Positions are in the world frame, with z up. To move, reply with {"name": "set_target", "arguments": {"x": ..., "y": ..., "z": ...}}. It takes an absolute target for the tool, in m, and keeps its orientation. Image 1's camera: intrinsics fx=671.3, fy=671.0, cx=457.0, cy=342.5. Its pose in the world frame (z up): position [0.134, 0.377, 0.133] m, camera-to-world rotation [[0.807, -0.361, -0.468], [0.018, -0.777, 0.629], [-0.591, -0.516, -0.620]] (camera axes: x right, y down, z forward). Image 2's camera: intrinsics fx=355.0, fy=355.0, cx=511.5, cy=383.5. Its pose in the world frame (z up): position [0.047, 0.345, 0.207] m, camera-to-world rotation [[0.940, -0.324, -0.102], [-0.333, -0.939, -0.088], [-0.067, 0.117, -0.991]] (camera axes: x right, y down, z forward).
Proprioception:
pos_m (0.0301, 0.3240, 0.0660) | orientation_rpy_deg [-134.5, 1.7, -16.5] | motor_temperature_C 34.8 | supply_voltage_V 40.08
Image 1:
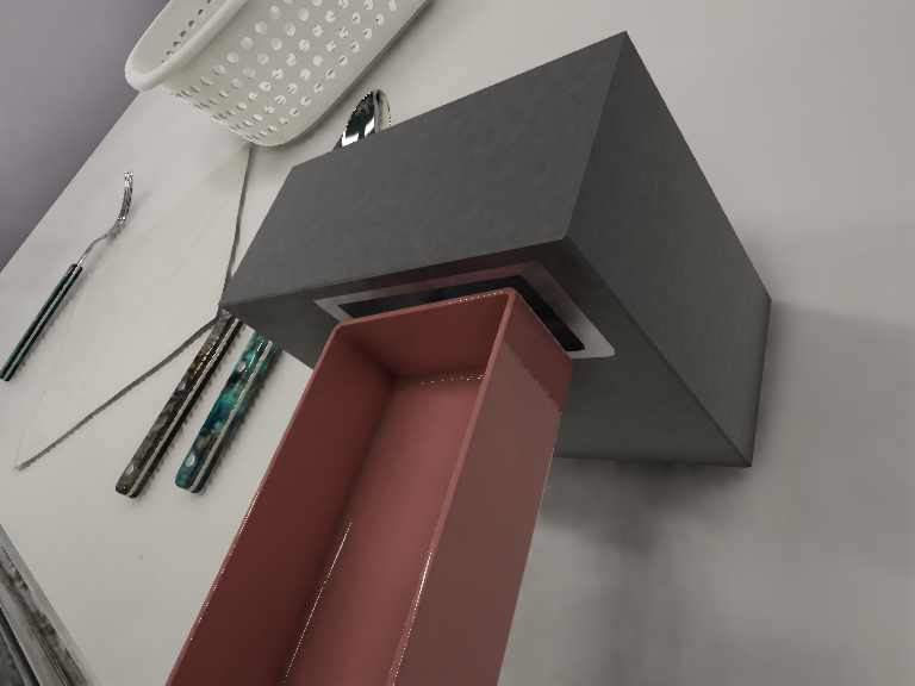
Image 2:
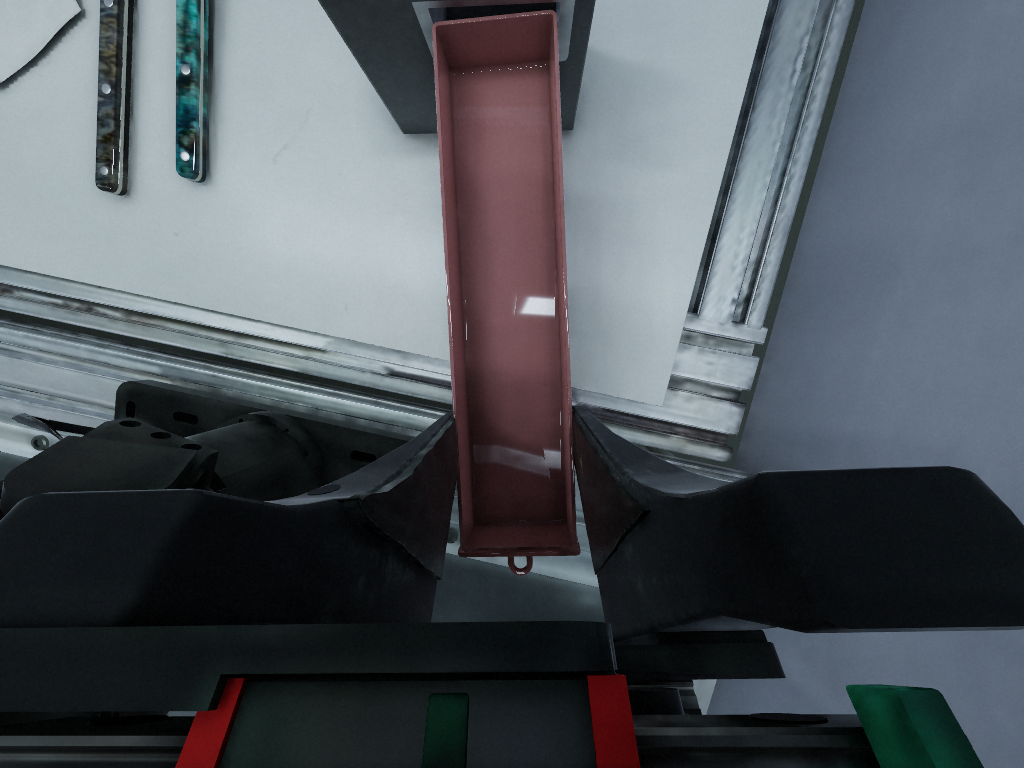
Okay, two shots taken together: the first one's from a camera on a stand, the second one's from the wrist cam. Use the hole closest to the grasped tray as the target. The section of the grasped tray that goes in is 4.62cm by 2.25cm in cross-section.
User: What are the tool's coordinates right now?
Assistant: (0.0301, 0.3240, 0.0660)
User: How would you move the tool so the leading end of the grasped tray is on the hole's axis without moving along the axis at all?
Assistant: {"name": "set_target", "arguments": {"x": 0.0303, "y": 0.3239, "z": 0.0661}}
